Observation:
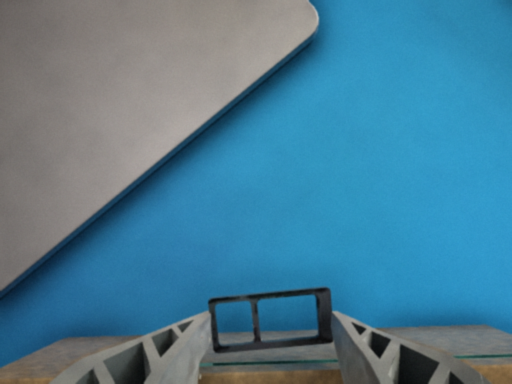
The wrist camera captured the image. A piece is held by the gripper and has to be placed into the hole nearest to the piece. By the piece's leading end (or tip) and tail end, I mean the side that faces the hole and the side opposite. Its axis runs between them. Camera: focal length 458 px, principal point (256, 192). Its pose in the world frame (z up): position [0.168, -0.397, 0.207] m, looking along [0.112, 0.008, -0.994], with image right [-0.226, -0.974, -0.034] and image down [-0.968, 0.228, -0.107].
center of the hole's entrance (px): (274, 362)
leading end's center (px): (274, 347)
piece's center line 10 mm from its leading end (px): (272, 308)
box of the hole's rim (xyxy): [211, 359, 338, 365]
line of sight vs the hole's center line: 75.7°
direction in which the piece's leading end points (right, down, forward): [0.05, 1.00, 0.06]
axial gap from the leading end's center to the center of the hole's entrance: 4.4 mm
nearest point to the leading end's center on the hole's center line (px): (274, 345)
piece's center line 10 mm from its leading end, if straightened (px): (272, 306)
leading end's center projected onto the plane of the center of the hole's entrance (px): (275, 365)

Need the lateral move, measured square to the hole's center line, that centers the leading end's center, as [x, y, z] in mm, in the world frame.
[0.0, 0.0, -2.6]

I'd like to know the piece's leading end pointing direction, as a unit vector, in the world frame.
[-0.97, 0.18, -0.17]

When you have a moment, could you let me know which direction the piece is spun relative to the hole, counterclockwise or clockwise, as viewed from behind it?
Counterclockwise

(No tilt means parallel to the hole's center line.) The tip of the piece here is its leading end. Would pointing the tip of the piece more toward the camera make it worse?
No

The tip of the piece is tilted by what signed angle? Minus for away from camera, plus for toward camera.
-9.6°

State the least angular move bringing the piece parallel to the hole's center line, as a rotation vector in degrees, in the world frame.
[2, 9, 0]

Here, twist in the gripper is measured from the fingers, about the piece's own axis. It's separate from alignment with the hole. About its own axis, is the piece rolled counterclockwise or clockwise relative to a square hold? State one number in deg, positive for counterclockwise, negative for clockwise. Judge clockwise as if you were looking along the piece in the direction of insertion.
9.3

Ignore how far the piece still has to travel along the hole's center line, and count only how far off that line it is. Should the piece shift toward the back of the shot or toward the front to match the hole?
Toward the back

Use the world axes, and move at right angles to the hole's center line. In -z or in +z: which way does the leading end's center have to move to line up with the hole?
-z
